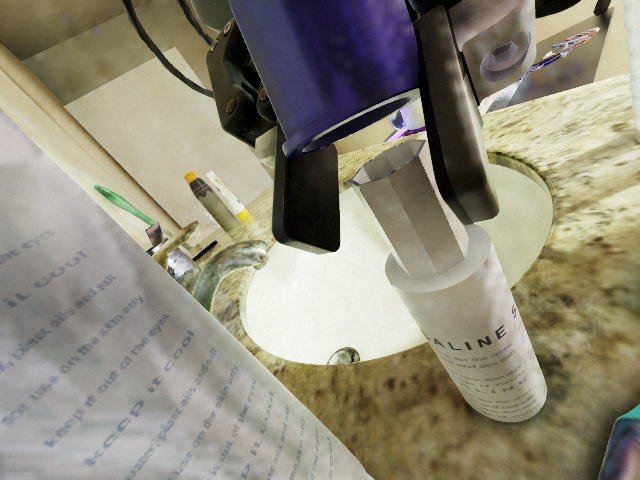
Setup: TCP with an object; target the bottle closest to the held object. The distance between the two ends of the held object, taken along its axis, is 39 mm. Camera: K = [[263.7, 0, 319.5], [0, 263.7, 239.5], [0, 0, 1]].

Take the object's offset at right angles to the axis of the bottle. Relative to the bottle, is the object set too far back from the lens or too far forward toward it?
Too far forward toward the lens, 10.4 mm.

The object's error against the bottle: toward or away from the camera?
Toward

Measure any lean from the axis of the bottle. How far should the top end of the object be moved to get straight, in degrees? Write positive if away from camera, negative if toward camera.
-14°

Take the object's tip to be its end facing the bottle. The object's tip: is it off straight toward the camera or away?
Toward, by 14°.

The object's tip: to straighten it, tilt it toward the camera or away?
Away, by 14°.

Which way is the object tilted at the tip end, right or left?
Left

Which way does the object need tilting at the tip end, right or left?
Right

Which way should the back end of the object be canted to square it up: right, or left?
It should be canted left.

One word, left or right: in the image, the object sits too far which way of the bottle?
left

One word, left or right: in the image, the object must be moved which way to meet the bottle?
right

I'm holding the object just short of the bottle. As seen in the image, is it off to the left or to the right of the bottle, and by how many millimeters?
To the left, 2.8 mm
